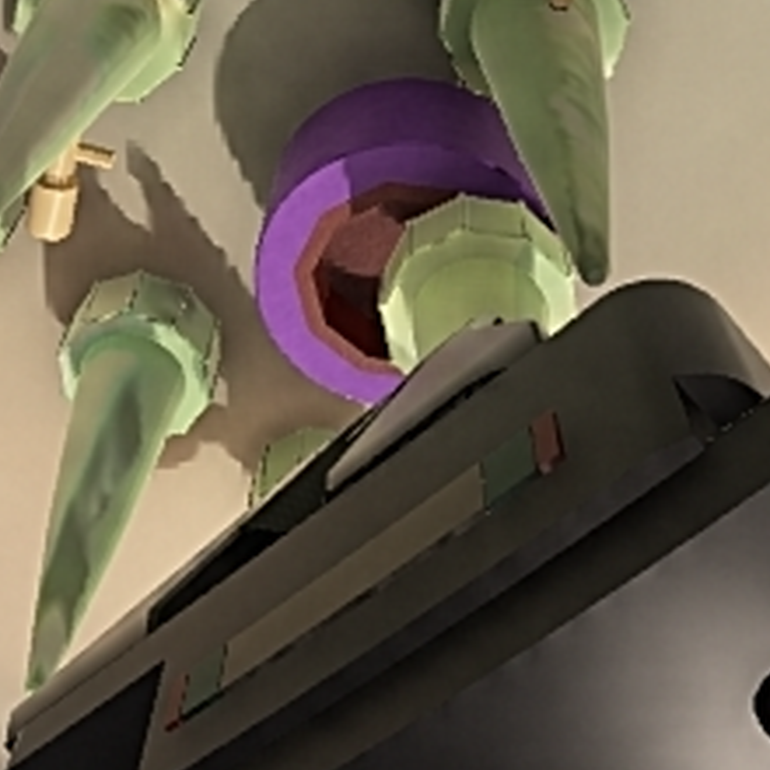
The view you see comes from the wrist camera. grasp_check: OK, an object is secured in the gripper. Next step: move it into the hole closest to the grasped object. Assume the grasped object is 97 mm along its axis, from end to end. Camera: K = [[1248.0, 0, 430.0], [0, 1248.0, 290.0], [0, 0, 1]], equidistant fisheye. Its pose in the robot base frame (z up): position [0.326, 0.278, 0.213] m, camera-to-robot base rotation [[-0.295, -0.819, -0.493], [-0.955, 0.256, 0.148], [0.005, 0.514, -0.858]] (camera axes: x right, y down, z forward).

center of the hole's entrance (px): [408, 285]
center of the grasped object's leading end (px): [477, 283]
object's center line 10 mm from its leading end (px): [479, 307]
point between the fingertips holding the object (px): [476, 395]
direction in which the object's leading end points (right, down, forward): [0.01, -0.39, 0.92]
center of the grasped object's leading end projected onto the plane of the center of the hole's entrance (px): [476, 269]
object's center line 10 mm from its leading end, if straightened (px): [480, 314]
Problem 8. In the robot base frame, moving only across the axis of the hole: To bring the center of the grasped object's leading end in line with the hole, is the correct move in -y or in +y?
+y
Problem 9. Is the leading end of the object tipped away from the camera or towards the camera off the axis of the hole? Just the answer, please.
away
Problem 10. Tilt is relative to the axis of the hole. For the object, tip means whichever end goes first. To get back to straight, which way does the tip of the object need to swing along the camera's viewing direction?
Toward the camera
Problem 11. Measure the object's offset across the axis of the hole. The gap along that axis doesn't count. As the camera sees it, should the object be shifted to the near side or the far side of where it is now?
the far side
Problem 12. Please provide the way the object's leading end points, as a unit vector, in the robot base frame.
[-0.13, 0.03, -0.99]
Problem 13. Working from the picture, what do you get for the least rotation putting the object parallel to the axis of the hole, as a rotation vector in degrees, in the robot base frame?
[-2, -8, 0]
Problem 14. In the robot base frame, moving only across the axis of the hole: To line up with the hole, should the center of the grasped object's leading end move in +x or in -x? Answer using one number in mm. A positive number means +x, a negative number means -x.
0.5
